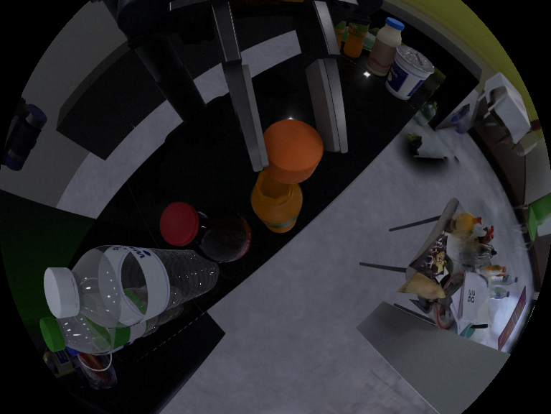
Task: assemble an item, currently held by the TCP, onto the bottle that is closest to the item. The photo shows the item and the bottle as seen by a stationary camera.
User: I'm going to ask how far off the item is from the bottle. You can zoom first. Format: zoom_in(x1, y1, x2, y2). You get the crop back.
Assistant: zoom_in(230, 100, 340, 210)
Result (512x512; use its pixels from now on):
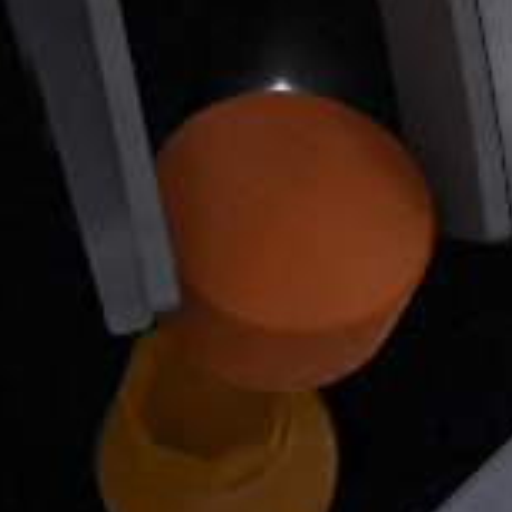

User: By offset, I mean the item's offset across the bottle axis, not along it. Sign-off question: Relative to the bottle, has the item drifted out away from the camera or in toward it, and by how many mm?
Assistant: Out away from the camera, 3.9 mm

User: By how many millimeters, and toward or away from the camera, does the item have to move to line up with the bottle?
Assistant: 3.9 mm toward the camera.

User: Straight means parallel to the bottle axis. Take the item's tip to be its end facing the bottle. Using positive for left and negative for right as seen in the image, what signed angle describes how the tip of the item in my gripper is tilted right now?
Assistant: 7°

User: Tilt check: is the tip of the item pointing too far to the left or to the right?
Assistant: left

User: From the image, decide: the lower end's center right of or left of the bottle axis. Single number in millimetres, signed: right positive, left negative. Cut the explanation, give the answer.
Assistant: 10.8

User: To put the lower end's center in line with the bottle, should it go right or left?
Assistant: Left
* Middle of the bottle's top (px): (203, 386)
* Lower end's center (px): (273, 272)
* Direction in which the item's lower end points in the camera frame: [-0.06, 0.22, 0.97]
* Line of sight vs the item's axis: 28 deg
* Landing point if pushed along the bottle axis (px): (271, 357)
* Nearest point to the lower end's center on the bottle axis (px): (189, 306)
